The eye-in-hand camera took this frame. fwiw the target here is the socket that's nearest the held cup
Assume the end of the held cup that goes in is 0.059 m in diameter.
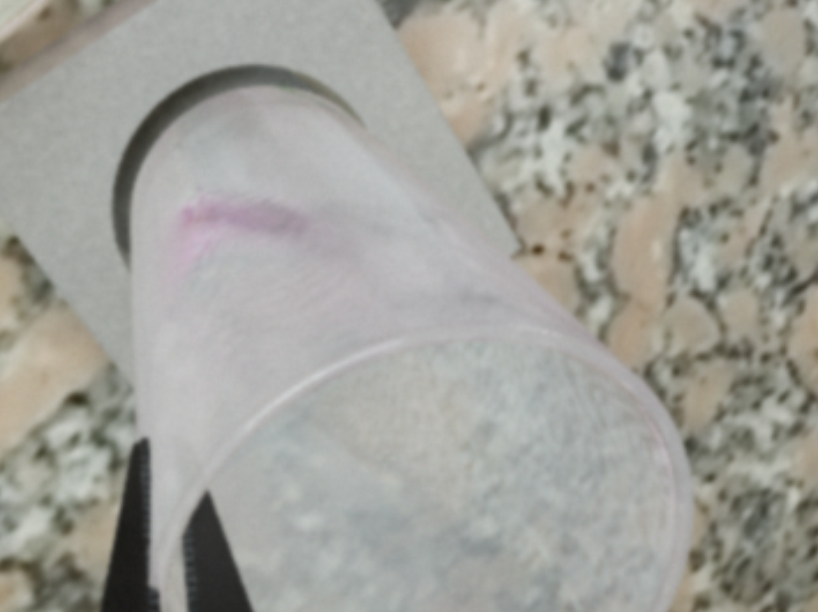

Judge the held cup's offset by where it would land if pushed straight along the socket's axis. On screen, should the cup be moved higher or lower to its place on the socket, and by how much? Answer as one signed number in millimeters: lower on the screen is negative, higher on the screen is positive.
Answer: -1 mm

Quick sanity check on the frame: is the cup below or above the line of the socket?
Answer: Above

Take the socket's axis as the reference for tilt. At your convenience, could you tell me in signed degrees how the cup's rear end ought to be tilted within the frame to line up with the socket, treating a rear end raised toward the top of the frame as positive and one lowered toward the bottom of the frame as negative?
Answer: +8.9°

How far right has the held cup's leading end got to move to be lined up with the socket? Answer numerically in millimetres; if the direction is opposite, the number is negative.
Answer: 0

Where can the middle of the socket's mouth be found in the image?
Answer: [252, 202]

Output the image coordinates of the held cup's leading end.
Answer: [258, 204]

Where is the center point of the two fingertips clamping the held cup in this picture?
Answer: [160, 424]

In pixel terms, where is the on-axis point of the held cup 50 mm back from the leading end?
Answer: [312, 317]

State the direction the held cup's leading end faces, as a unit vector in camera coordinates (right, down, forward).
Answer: [-0.23, -0.31, 0.92]

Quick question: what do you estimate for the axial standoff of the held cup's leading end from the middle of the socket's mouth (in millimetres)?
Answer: 5 mm

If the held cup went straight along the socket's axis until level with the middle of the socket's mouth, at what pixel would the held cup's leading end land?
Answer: [253, 199]
